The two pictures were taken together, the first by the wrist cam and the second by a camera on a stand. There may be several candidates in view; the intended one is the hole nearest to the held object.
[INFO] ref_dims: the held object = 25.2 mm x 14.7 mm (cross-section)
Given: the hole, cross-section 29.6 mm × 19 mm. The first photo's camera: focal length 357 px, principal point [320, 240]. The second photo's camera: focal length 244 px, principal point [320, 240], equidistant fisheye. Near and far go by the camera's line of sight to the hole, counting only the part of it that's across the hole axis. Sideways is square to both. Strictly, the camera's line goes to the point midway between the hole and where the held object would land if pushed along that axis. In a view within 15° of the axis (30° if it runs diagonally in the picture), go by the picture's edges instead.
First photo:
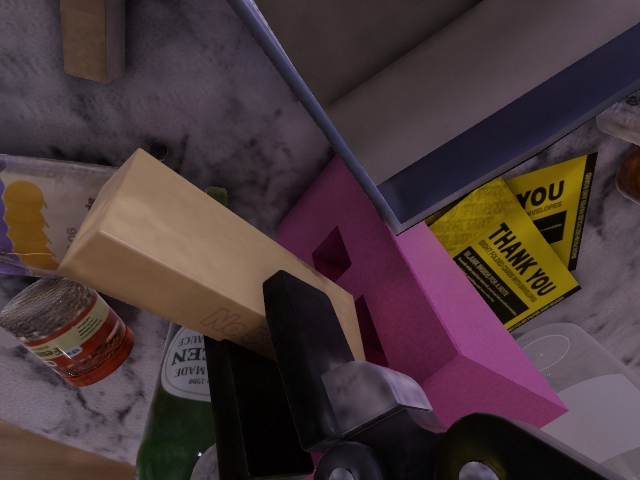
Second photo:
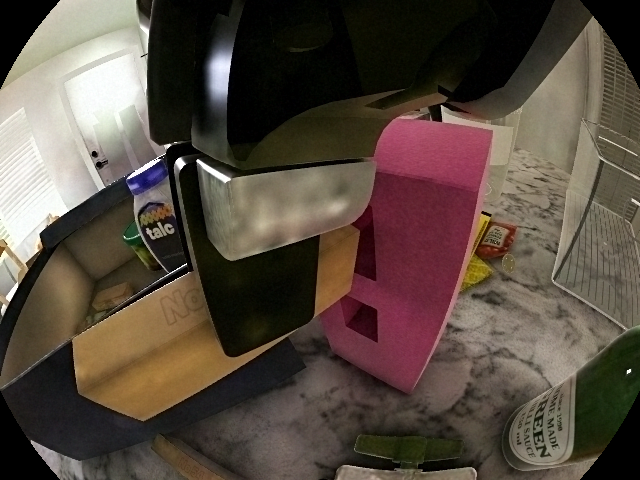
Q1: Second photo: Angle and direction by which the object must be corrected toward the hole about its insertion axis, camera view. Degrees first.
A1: 10° counterclockwise

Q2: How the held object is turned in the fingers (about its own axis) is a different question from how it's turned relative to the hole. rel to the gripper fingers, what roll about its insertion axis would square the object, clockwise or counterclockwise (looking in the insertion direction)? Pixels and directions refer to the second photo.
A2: counterclockwise

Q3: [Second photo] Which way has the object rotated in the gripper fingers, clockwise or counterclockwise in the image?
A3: Clockwise

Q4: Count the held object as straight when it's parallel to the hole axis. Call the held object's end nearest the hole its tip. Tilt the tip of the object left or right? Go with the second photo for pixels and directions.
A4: Left

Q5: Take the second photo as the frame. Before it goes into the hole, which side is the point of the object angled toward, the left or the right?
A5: It's angled toward the right.

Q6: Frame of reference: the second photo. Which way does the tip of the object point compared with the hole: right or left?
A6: Right
